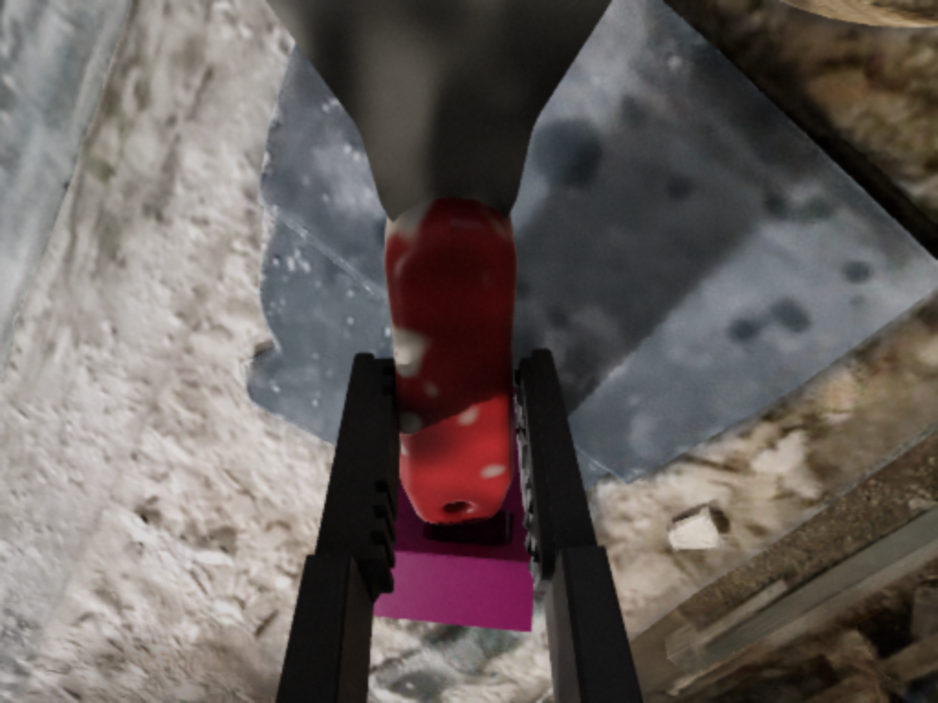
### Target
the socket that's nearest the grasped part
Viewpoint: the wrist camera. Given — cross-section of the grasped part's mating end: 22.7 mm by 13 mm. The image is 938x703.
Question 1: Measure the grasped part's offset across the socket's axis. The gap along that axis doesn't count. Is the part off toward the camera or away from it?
away
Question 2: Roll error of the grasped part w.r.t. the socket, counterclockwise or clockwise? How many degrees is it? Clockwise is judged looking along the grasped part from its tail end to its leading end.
counterclockwise, 11.0 degrees
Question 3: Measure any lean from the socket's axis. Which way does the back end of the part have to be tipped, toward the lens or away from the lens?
Away from the lens
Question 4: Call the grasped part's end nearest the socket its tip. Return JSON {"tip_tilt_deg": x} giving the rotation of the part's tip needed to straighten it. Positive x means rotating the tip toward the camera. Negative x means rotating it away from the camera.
{"tip_tilt_deg": 28.2}
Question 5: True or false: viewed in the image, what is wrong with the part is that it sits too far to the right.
False
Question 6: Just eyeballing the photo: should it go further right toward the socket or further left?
It should go further right.
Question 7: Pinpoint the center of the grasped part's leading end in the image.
[457, 503]
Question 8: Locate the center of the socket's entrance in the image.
[469, 524]
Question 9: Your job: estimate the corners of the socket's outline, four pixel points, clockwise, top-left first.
[430, 504], [514, 511], [511, 547], [420, 539]
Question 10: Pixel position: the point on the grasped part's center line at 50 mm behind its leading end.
[454, 406]
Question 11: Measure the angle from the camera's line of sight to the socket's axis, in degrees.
48.4 degrees
